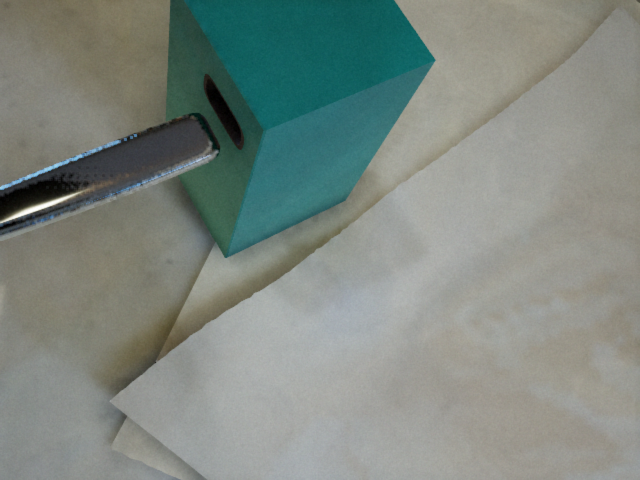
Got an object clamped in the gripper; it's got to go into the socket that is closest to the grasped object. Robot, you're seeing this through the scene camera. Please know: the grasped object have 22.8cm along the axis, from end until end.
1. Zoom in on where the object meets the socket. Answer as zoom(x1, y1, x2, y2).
zoom(0, 0, 280, 280)
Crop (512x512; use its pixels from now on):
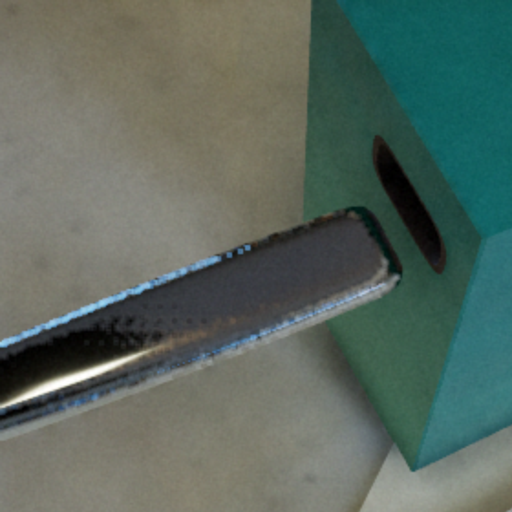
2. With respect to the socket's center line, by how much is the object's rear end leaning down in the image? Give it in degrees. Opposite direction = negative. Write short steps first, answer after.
Leading end at [389, 242]
30 mm back along its center line: [193, 317]
If it were straight, that would be at [197, 319]
The difference has a component of 3.0 px up in the image
At about 7.31 px/mm, that's 3.0 / 7.31 = 0.4 mm
Its rear end leans asin(0.4 / 30) = 1° that way, so its leading end points down in the image
Answer: -1
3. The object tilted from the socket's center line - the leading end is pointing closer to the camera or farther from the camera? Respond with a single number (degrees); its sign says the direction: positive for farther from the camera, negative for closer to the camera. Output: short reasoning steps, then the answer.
Leading end at [389, 242]
30 mm back along its center line: [193, 317]
If it were straight, that would be at [197, 319]
The difference has a component of 3.0 px farther from the camera
At about 1.05 px/mm, that's 3.0 / 1.05 = 2.9 mm
Its rear end leans asin(2.9 / 30) = 6° that way, so its leading end points closer to the camera
Answer: -6
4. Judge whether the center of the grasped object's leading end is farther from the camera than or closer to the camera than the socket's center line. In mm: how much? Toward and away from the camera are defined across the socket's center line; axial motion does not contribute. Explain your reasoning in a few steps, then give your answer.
Leading end at [389, 242], socket at [408, 205]
Gap along the axis ≈ 4.9 mm
Pushed straight in, it lands at [418, 230]
Its miss has a component of 0.3 px farther from the camera
Scale that way ≈ 2.16 px/mm
Offset = 0.3 / 2.16 = 0.1 mm
Answer: farther, 0.1 mm
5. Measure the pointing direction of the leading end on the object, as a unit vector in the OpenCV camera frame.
[0.87, -0.40, 0.29]
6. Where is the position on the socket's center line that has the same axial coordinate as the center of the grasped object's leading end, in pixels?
[378, 216]
